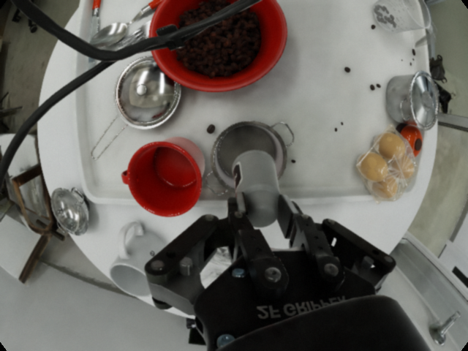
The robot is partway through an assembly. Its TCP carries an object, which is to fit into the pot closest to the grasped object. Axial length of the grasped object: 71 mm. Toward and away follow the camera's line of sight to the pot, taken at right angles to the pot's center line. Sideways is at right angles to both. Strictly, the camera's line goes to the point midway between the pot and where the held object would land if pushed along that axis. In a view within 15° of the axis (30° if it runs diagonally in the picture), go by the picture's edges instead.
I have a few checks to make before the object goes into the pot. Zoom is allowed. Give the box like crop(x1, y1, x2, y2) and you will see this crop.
crop(170, 80, 350, 260)
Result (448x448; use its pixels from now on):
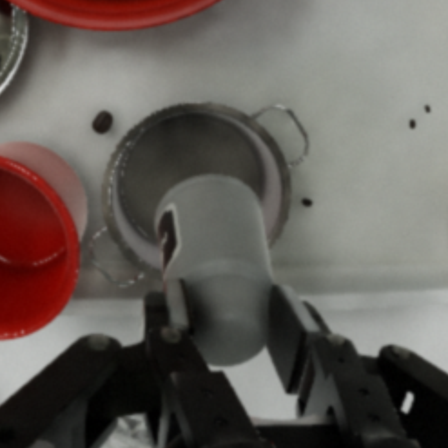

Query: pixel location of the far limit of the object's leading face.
(227, 257)

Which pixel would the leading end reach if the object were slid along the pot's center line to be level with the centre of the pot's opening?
(198, 198)

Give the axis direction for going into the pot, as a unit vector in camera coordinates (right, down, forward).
[-0.03, -0.32, 0.95]

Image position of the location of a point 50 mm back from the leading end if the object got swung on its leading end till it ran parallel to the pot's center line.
(227, 262)

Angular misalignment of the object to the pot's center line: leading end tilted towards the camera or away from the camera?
Towards

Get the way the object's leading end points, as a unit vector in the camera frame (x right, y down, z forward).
[-0.01, -0.61, 0.80]

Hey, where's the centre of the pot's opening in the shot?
(198, 198)

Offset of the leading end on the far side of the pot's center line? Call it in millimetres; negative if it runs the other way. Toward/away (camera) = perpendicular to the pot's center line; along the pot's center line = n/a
0.0

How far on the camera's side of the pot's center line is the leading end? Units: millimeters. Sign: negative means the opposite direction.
0.0

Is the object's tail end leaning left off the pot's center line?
Yes

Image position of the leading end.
(208, 220)

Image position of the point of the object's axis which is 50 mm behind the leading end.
(221, 301)
